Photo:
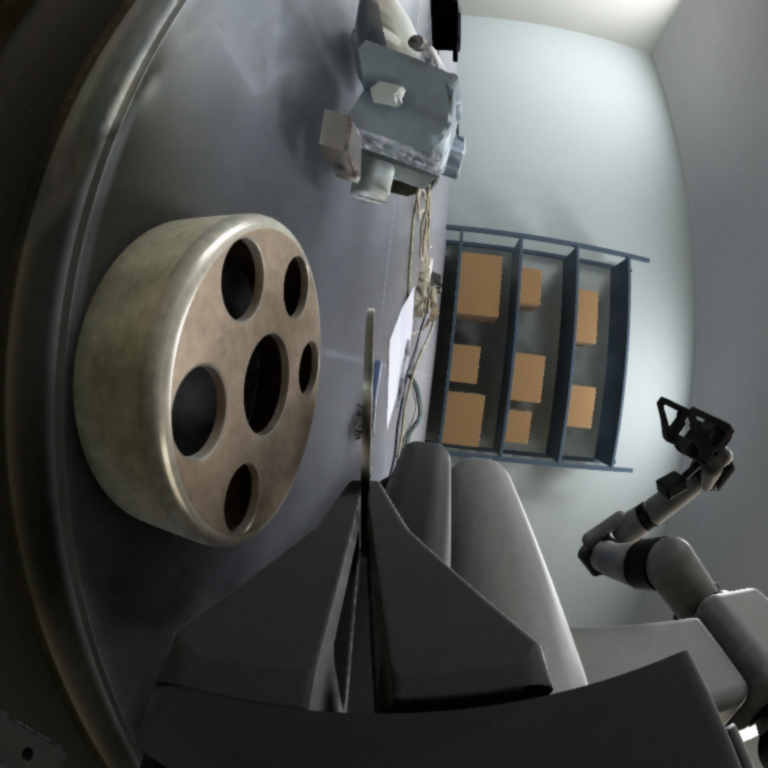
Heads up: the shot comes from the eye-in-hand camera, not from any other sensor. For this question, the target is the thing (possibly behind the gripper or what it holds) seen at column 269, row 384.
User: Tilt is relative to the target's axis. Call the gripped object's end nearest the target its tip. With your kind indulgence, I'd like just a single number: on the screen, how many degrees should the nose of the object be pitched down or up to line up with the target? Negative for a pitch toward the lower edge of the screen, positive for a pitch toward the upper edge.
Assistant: +6.3°
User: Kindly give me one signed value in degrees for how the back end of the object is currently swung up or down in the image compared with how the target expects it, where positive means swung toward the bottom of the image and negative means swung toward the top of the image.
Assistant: -6.3°
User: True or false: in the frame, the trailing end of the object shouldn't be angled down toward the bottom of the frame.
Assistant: False
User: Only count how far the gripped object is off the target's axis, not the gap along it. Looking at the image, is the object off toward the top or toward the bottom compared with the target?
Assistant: It's off toward the bottom of the image.
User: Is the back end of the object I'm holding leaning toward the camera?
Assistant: No.
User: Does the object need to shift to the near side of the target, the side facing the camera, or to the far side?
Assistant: near
